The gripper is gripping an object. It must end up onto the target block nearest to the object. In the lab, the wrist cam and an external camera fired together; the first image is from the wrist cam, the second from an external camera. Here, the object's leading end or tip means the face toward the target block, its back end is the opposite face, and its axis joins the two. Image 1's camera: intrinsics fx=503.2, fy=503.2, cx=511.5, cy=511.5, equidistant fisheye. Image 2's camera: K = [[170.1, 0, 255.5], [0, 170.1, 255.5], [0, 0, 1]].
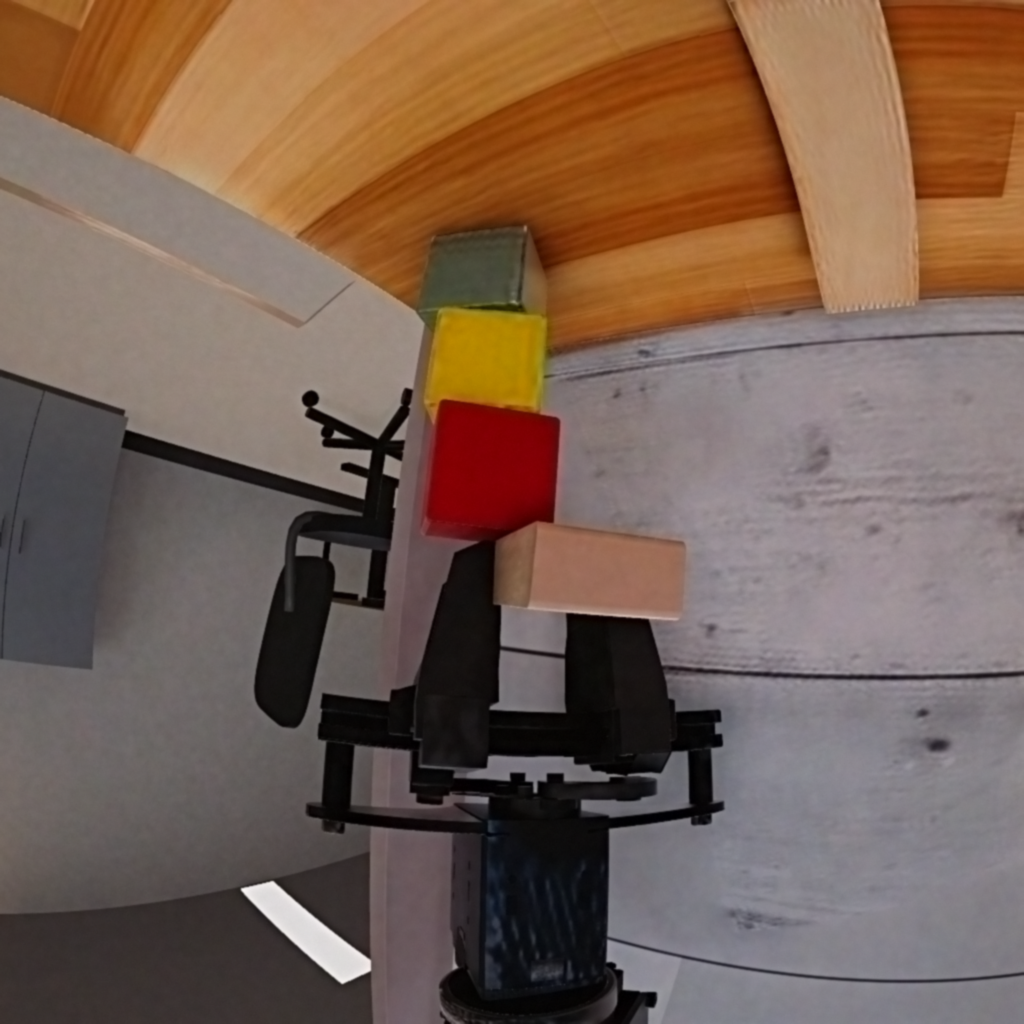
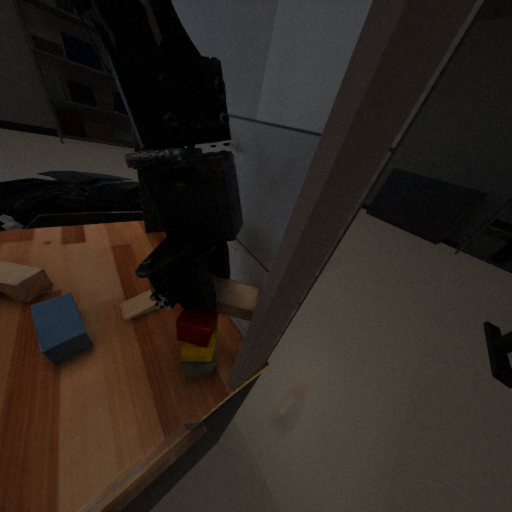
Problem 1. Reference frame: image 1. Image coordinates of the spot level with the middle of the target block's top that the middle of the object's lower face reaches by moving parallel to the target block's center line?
[542, 542]
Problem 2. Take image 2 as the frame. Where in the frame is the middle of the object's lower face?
[207, 295]
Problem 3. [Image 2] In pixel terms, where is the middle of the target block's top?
[200, 311]
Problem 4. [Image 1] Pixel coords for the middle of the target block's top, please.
[480, 535]
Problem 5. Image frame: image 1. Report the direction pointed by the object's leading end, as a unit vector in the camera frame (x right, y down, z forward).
[0.10, -0.98, 0.18]
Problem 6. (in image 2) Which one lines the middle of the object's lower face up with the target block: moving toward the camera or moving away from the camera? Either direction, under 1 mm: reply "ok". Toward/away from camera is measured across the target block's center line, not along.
toward
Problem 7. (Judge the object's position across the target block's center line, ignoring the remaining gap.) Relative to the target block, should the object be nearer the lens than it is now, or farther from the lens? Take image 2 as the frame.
Nearer
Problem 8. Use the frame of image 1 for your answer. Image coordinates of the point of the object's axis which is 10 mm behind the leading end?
[538, 589]
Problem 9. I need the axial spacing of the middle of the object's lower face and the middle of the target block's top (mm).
2
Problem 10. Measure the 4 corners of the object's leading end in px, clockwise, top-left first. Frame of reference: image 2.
[169, 272], [256, 297], [251, 322], [150, 293]
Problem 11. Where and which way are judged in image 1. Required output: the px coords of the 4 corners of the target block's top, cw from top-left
[424, 520], [554, 535], [523, 547], [418, 534]
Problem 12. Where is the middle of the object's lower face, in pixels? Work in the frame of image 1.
[542, 550]
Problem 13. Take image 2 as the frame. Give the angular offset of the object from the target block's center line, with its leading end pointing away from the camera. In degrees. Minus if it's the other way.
+1
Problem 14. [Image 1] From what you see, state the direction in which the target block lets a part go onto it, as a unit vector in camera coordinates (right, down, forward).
[0.09, -0.98, 0.18]
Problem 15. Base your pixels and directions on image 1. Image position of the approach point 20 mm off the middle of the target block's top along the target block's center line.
[472, 615]
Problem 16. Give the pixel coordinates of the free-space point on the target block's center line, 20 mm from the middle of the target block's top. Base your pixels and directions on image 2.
[201, 295]
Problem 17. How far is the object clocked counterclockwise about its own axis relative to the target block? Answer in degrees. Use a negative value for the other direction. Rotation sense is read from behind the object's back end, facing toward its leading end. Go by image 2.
0
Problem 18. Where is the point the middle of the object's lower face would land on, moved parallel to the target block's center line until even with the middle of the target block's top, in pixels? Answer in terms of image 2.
[207, 297]
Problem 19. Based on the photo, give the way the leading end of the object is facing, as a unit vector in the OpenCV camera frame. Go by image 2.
[-0.24, 0.78, 0.57]
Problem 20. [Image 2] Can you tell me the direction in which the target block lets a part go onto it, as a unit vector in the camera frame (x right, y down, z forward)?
[-0.24, 0.79, 0.56]
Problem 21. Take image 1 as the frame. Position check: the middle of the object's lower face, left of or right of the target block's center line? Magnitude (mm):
16 mm right
